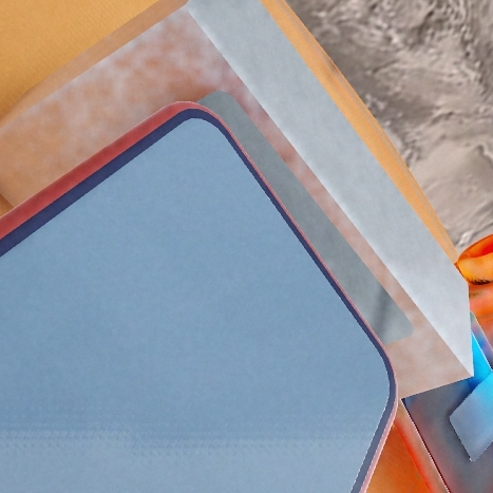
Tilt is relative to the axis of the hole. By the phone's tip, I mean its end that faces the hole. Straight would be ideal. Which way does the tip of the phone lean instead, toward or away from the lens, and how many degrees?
Away from the lens, 2°
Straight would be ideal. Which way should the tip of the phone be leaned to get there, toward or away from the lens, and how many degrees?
Toward the lens, 2°
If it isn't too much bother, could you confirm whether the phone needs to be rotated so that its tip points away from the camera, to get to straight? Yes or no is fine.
No
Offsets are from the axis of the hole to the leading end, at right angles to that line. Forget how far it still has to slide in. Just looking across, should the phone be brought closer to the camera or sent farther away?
farther away
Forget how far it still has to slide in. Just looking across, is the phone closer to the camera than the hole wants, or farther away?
closer
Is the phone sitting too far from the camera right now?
No
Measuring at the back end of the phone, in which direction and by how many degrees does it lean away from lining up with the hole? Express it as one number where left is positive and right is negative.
+15°
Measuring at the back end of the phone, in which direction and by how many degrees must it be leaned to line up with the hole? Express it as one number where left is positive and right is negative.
-15°
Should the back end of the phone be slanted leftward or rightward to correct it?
It should be slanted rightward.
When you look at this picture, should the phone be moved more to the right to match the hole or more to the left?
right
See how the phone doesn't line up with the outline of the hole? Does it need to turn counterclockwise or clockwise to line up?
clockwise
